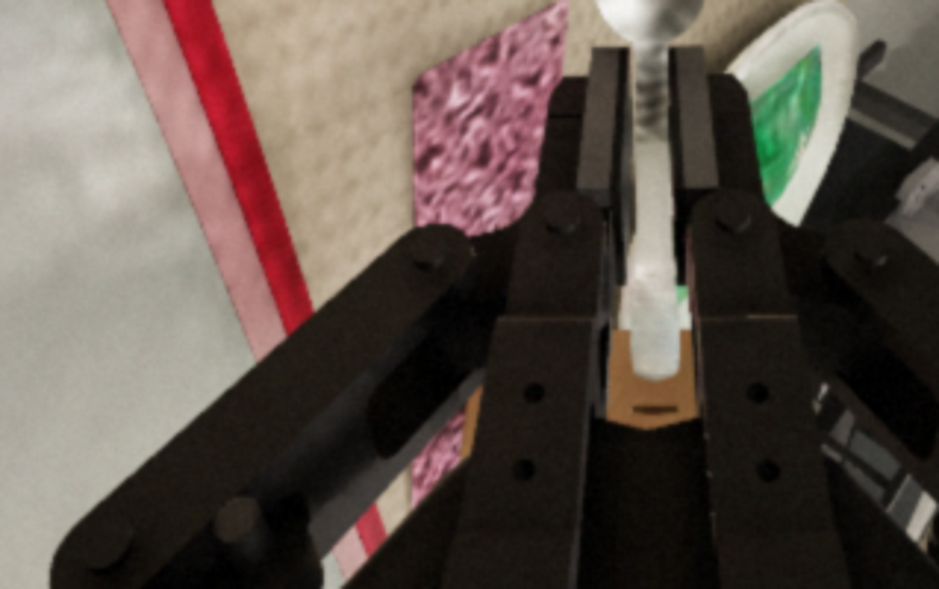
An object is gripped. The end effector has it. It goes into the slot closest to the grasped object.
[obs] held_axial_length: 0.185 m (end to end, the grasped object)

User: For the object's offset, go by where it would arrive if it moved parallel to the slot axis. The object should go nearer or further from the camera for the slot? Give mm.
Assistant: Further, 3.8 mm.
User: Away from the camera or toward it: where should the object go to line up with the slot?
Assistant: Away from it
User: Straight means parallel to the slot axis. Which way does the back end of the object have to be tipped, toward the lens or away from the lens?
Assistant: Away from the lens
